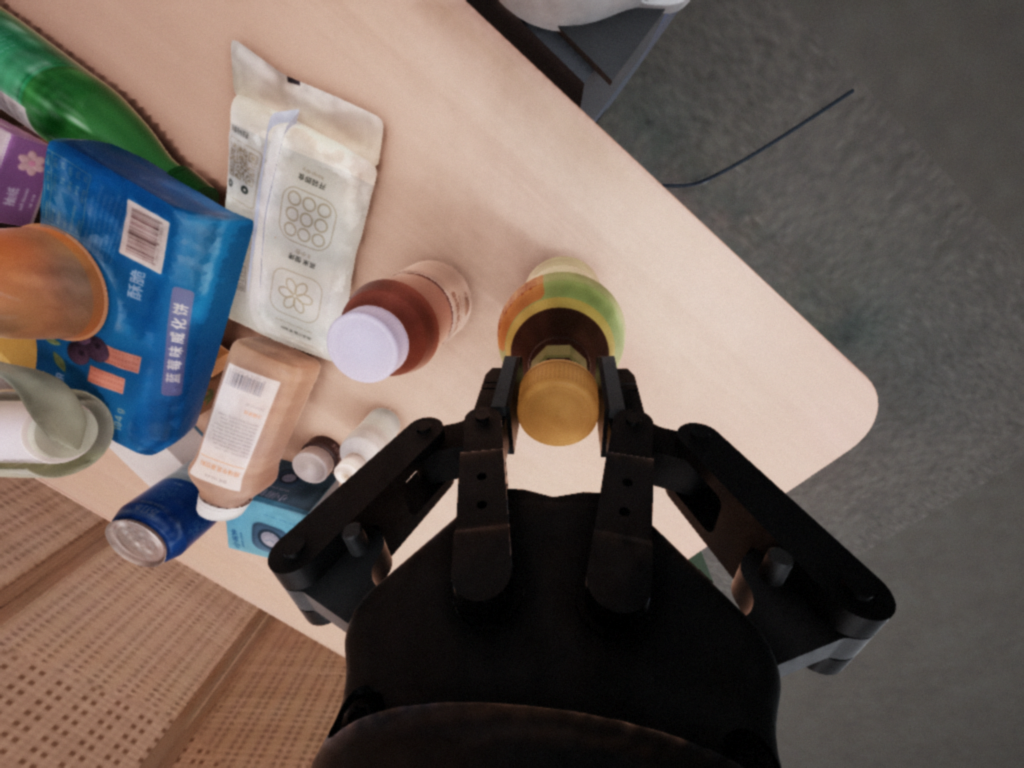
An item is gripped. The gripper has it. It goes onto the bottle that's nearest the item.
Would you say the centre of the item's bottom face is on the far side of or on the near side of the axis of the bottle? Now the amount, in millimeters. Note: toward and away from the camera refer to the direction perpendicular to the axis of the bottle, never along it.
far side, 0.3 mm
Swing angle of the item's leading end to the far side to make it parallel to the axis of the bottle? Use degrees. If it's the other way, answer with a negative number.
+6
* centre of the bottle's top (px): (558, 381)
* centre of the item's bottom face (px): (558, 392)
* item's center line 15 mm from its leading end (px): (557, 413)
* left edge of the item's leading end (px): (519, 391)
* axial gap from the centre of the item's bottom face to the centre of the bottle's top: 10.7 mm
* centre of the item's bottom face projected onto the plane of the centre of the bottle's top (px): (558, 382)
